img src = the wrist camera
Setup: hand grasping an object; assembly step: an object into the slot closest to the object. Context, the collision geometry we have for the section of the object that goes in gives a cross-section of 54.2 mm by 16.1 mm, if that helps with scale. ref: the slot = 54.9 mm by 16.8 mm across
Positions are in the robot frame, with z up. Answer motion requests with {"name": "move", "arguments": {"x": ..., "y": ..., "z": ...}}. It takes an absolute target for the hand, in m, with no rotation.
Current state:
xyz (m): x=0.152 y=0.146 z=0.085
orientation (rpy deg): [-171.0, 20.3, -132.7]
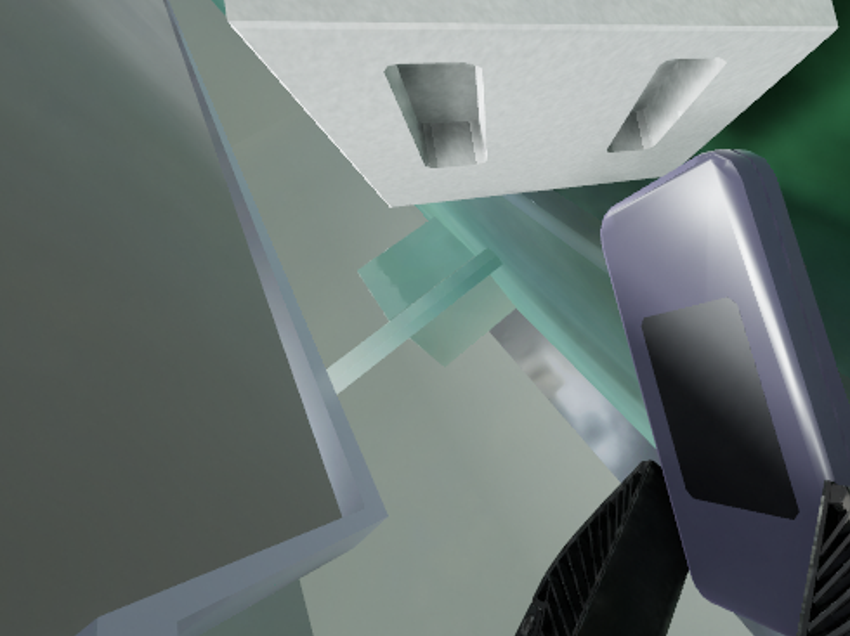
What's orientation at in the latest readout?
[-171.0, 20.3, -132.7]
